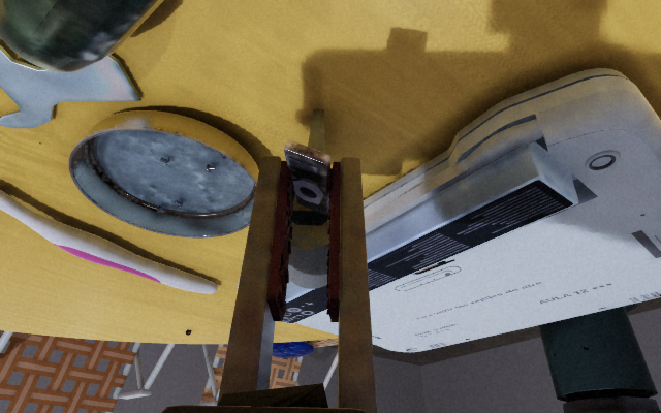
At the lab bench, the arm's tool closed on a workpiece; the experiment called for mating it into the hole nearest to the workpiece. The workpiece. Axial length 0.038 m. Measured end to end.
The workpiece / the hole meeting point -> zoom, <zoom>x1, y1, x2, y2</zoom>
<zoom>230, 100, 420, 290</zoom>
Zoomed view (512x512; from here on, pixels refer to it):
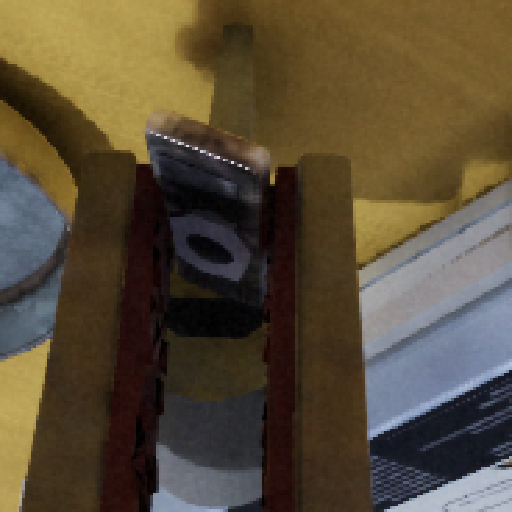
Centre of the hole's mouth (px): (212, 317)
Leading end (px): (223, 285)
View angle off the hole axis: 32°
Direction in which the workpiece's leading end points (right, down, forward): [0.00, 0.35, 0.94]
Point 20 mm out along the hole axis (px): (205, 224)
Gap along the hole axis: 7.5 mm
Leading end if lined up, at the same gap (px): (210, 285)
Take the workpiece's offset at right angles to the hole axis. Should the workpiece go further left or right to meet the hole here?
left
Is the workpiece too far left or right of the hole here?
right
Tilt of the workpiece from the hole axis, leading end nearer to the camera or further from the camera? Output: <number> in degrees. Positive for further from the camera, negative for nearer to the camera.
13
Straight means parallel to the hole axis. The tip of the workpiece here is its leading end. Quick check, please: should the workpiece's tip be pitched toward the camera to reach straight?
Yes
